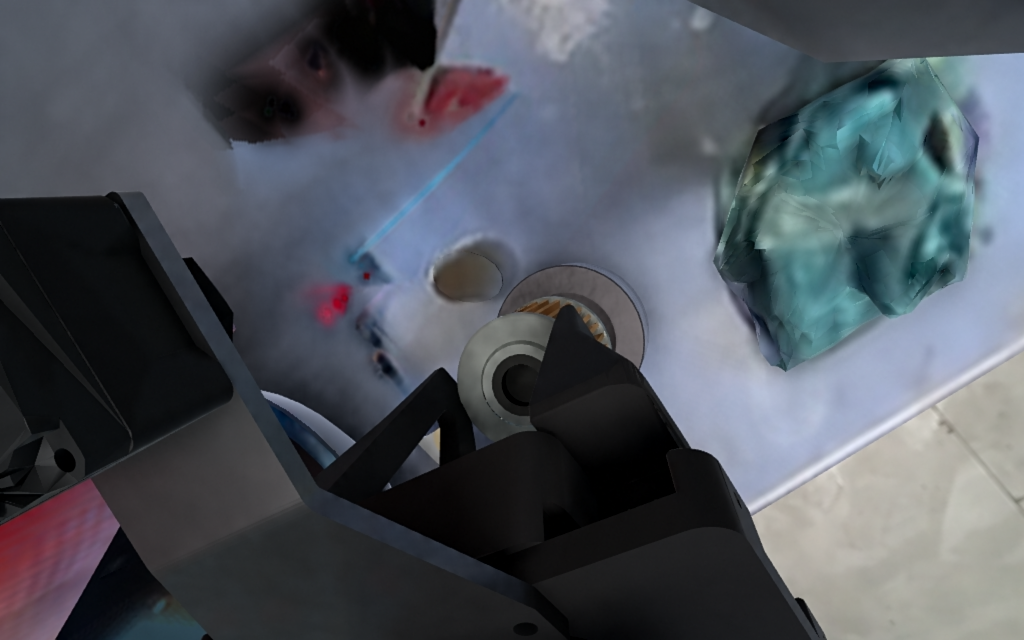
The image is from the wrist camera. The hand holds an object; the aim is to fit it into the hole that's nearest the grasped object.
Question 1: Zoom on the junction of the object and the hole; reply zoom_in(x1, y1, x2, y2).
zoom_in(460, 260, 690, 490)
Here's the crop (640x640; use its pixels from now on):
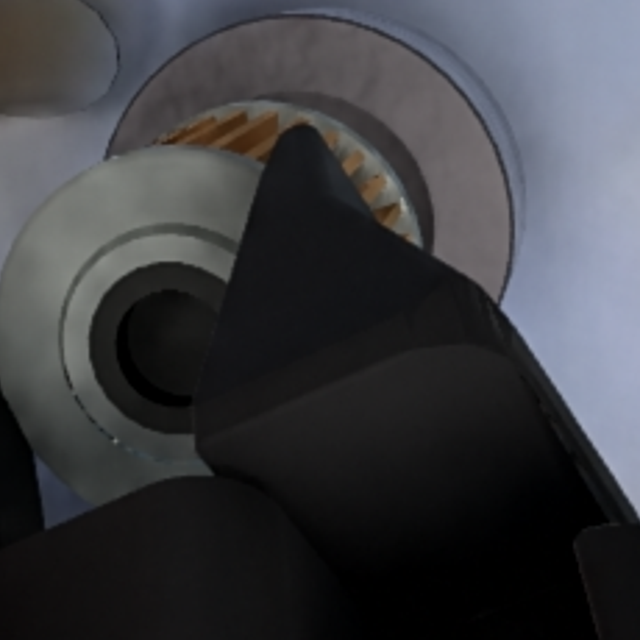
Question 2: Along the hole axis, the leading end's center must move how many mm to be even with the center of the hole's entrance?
Hard to tell from nearly end-on: probably 36 to 64 mm. A look from the side would help.
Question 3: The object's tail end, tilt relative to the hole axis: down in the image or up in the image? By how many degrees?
down, 1°
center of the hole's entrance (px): (297, 227)
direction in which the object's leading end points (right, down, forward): [0.26, -0.14, 0.95]
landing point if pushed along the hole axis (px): (321, 210)
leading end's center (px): (263, 258)
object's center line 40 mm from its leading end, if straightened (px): (189, 319)
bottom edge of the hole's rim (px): (295, 361)
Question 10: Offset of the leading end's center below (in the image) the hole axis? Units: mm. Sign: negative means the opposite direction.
-3.0
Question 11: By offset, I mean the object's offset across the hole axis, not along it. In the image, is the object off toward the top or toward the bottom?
Top
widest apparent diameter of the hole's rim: 275 px
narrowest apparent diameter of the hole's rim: 264 px
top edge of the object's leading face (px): (263, 100)
